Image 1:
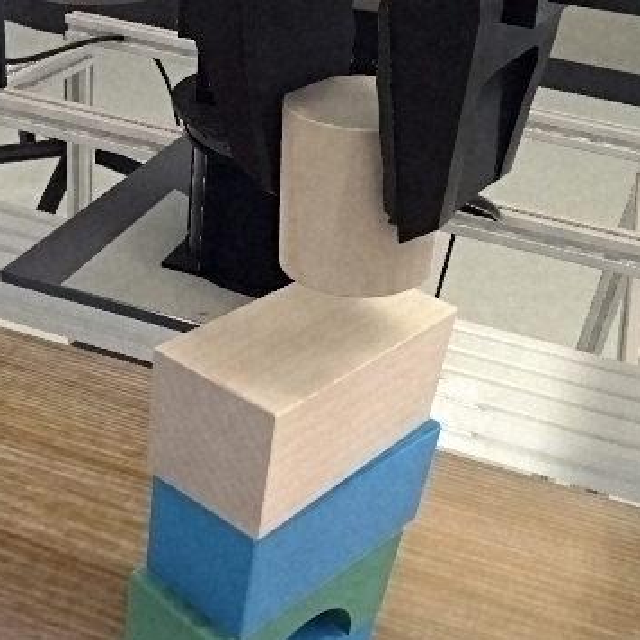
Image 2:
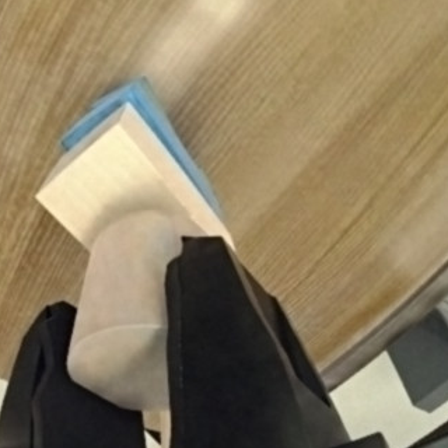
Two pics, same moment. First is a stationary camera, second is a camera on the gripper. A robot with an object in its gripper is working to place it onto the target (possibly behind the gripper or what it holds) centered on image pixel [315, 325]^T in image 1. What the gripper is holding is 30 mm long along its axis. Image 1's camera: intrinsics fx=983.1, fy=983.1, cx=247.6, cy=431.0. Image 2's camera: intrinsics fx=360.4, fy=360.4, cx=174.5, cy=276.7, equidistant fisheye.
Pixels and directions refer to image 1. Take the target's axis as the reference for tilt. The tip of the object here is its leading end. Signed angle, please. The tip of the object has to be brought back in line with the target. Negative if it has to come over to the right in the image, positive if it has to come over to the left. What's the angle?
5°
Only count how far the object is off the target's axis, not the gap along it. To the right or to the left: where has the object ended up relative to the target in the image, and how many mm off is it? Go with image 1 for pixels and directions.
To the right, 5.3 mm
